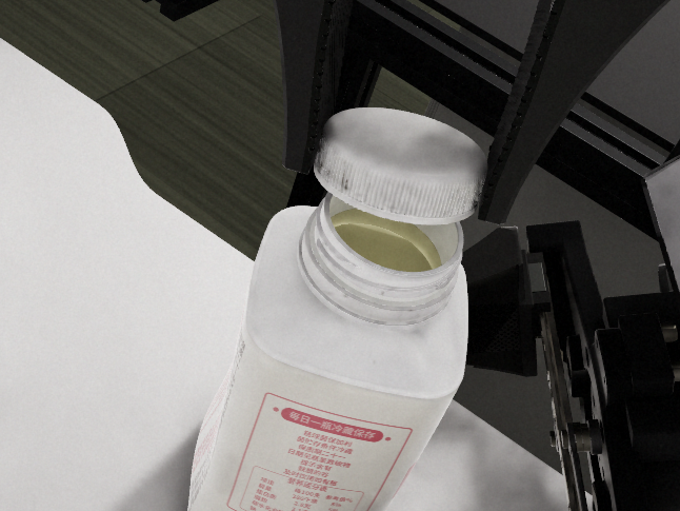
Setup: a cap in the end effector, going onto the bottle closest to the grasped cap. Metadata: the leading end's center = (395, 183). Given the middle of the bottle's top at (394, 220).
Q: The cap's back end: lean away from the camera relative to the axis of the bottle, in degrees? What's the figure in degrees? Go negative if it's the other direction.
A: 14

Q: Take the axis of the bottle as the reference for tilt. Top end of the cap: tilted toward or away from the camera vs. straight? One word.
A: away

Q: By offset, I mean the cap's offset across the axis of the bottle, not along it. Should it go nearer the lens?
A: Yes

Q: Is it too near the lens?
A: No

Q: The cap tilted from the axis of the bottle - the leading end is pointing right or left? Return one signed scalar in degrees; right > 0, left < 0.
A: 7

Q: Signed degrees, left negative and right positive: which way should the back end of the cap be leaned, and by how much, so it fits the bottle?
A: +7°

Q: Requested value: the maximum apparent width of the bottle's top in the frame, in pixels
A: 147

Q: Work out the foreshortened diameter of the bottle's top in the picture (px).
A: 96

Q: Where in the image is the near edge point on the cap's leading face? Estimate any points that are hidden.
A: (377, 217)

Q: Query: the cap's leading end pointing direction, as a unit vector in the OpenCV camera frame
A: [-0.20, 0.87, 0.46]

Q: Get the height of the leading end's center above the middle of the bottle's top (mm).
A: 8.9

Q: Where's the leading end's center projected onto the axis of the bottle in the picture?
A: (406, 194)

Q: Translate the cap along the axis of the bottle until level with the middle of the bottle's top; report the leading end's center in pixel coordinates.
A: (385, 209)

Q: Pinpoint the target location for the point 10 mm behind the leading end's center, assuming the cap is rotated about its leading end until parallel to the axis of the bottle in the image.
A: (409, 151)

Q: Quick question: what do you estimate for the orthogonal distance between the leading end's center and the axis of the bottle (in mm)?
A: 3.9

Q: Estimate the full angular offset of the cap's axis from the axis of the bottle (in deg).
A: 16
